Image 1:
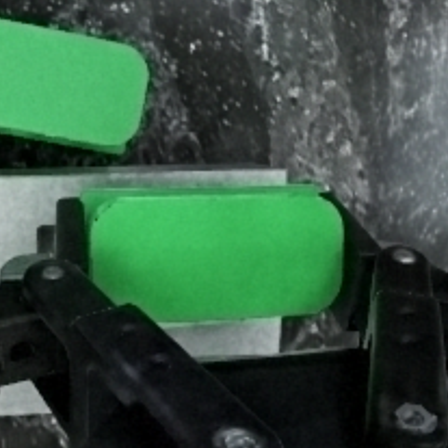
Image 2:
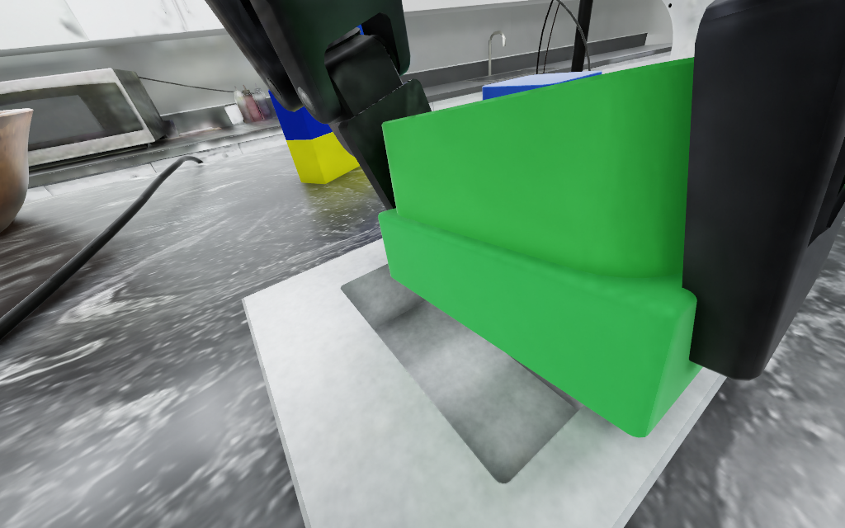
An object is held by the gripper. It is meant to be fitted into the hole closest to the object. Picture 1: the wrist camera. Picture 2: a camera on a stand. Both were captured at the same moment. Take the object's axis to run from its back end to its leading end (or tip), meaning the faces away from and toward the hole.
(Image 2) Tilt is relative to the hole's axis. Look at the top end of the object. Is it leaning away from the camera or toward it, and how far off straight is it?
Away from the camera, 9.6 degrees
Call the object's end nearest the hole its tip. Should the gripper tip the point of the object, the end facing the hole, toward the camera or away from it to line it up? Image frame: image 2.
Away from it
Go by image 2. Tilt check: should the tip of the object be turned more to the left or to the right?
left
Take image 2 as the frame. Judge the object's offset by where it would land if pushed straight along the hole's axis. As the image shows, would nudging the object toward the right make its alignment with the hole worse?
Yes
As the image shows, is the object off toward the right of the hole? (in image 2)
Yes
